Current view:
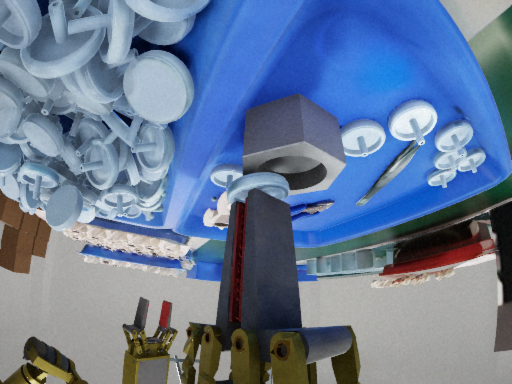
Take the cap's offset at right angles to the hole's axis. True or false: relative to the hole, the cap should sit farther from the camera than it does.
False

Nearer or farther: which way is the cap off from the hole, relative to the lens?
Farther

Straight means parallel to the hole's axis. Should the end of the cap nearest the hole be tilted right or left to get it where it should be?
right

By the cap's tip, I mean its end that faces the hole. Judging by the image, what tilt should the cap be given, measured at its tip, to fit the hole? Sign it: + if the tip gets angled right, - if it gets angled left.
10°

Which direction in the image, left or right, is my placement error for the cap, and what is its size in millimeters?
Left, 17.7 mm
